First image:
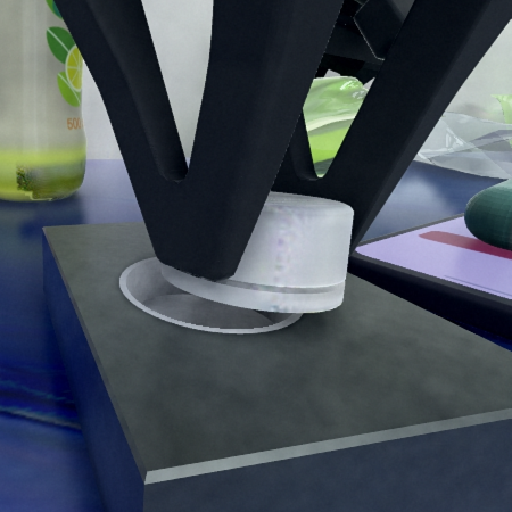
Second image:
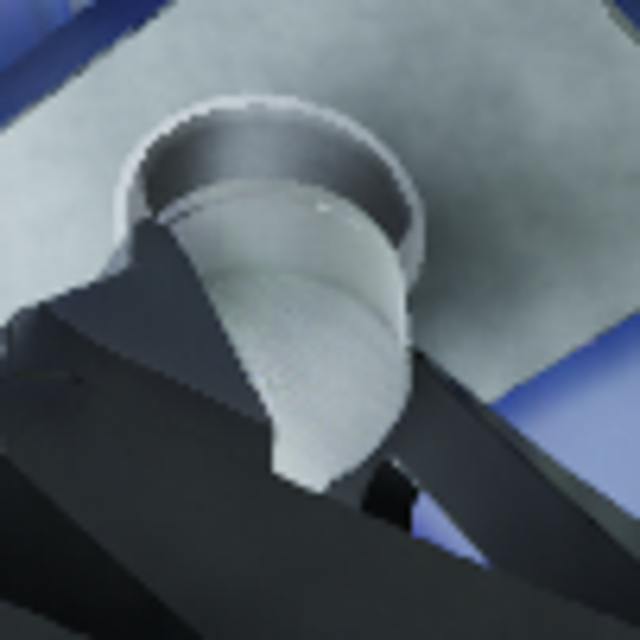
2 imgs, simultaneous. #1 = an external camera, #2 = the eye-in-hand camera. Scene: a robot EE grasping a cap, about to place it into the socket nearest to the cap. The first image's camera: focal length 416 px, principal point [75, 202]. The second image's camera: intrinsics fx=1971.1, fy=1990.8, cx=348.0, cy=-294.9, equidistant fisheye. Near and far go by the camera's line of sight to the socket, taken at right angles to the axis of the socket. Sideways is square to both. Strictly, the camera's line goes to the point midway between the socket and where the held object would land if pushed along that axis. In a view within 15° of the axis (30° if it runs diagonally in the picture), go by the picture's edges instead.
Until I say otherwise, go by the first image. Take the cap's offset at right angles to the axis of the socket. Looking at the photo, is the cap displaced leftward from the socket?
No

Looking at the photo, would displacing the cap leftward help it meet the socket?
Yes

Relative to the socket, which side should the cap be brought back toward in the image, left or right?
Left

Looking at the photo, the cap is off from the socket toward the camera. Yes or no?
Yes

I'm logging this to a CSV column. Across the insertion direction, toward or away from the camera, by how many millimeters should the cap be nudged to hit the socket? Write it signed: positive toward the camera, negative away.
-1

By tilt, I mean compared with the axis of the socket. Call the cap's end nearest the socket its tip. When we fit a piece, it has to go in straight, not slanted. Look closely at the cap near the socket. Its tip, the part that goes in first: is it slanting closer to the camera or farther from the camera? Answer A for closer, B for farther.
A
